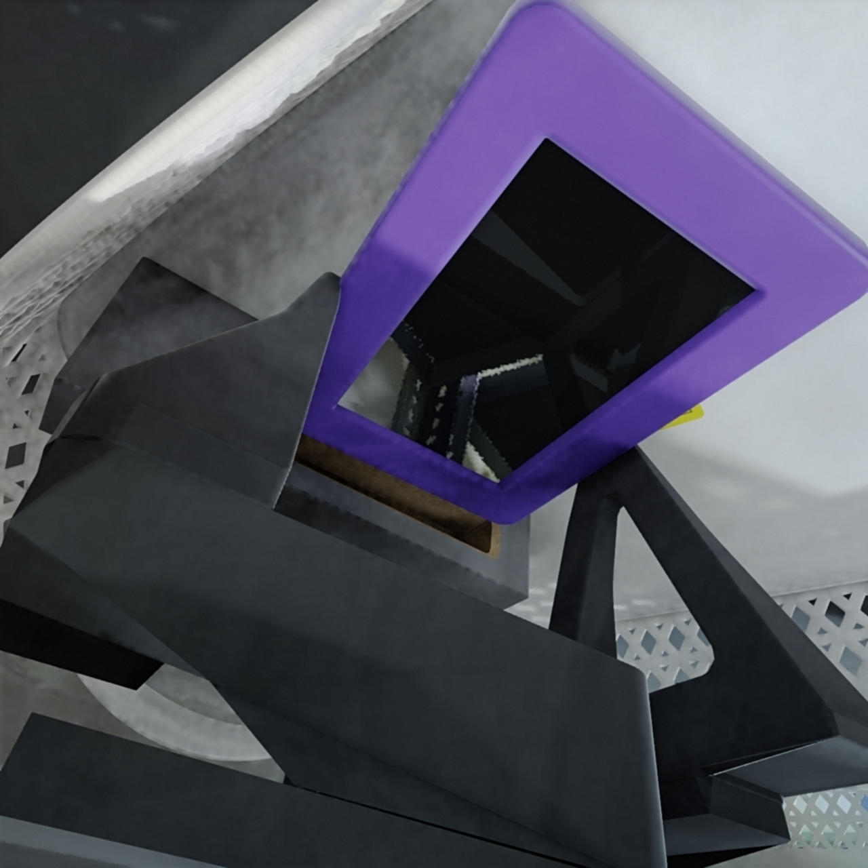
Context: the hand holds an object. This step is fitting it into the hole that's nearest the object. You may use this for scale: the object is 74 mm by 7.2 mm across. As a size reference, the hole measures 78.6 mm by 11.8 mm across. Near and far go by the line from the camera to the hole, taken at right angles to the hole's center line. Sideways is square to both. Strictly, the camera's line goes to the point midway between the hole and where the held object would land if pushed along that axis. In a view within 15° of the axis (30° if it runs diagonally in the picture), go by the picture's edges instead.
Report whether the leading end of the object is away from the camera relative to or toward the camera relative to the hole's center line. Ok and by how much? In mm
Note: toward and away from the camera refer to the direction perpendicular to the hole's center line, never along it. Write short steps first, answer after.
Leading end at (394, 466), hole at (377, 481)
Gap along the axis ≈ 8.1 mm
Pushed straight in, it lands at (378, 480)
Its miss has a component of 1.4 px away from the camera
Scale that way ≈ 2.77 px/mm
Offset = 1.4 / 2.77 = 0.5 mm
Answer: Away, 0.5 mm
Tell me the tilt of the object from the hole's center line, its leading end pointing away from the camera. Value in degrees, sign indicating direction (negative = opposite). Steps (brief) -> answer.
Leading end at (394, 466)
50 mm back along its center line: (507, 356)
If it were straight, that would be at (518, 358)
The difference has a component of 6.7 px toward the camera
At about 2.56 px/mm, that's 6.7 / 2.56 = 2.6 mm
Its back end leans asin(2.6 / 50) = 3° that way, so its leading end points away from the camera
Answer: 3
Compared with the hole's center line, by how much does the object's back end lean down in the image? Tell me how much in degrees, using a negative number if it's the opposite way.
-2
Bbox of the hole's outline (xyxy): [234, 397, 492, 555]
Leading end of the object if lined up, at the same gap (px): (392, 467)
